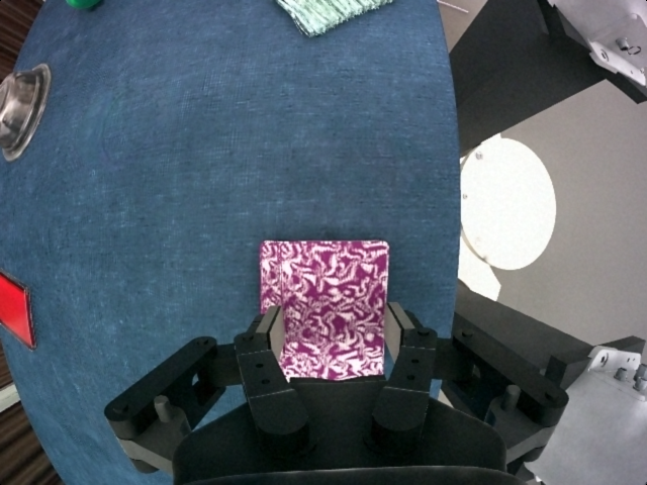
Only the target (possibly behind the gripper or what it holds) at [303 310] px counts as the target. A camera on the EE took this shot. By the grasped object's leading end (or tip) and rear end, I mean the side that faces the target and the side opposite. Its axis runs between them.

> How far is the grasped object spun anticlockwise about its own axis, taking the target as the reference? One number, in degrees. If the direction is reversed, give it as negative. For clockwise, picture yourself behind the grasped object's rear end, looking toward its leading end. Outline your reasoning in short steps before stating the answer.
Across its leading end, its midline runs from [280, 319] to [387, 317]
Matched to the target, that would run from [280, 315] to [387, 320]
So it's rolled about 4° anticlockwise
=> 4

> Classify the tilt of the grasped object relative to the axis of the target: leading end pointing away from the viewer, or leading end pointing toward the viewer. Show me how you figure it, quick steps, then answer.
If it were straight, the grasped object would be seen about 19° from end-on
It's seen about 24° from end-on
Its rear end leans 24 - 19 = 5° away from the viewer, so its leading end points toward the viewer
=> Toward

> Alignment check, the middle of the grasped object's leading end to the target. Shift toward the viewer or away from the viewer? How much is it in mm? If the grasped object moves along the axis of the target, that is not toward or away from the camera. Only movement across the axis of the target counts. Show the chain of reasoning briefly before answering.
Leading end at [334, 319], target at [303, 310]
Gap along the axis ≈ 23.6 mm
Pushed straight on, it lands at [333, 307]
Its miss has a component of 5.5 px toward the viewer
Scale that way ≈ 1.46 px/mm
Offset = 5.5 / 1.46 = 3.8 mm
=> 3.8 mm away

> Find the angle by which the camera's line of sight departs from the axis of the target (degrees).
18

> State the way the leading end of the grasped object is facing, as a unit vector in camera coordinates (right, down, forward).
[0.00, -0.14, 0.99]

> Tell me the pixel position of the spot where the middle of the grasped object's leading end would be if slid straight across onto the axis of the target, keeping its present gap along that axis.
[300, 322]
